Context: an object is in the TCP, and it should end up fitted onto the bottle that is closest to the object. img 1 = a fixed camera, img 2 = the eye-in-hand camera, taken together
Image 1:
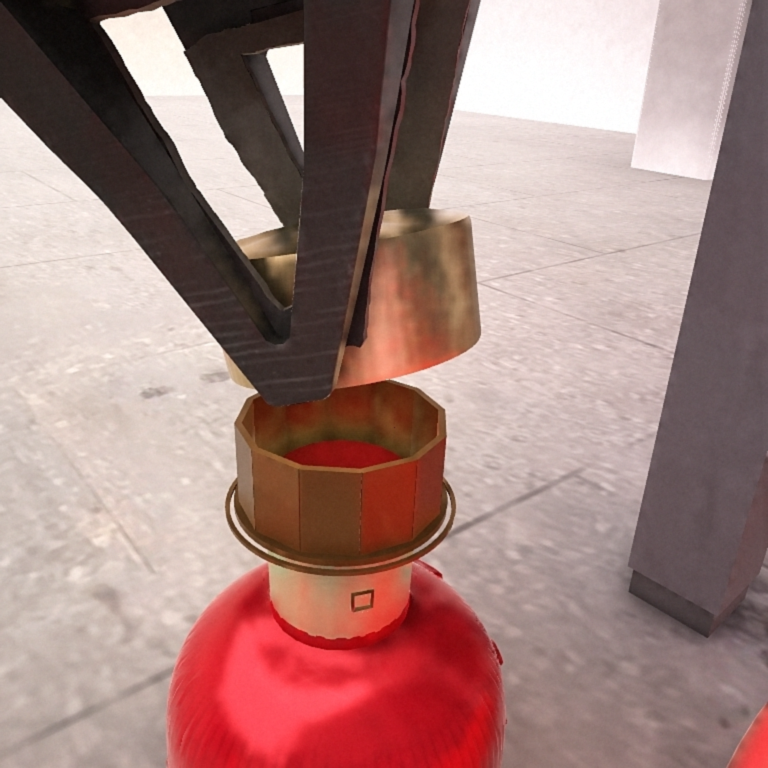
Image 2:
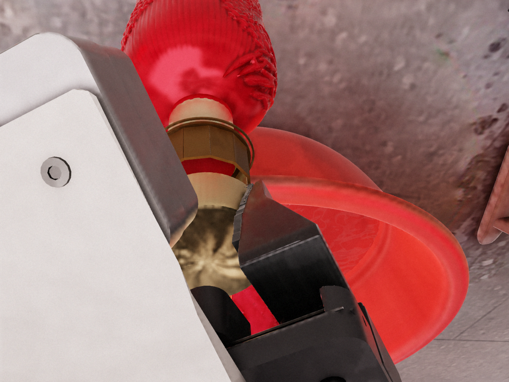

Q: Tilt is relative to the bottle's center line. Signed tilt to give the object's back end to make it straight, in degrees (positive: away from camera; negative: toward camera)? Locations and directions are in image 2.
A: +14°

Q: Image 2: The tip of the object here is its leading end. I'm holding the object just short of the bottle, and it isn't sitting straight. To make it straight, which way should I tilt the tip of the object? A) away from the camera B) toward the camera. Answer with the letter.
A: B

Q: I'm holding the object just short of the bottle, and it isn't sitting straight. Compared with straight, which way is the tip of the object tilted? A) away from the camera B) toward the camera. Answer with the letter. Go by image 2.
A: A

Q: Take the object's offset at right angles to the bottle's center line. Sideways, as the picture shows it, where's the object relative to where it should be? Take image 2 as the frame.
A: Too far right

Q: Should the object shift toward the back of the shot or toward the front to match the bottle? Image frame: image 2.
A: Toward the front
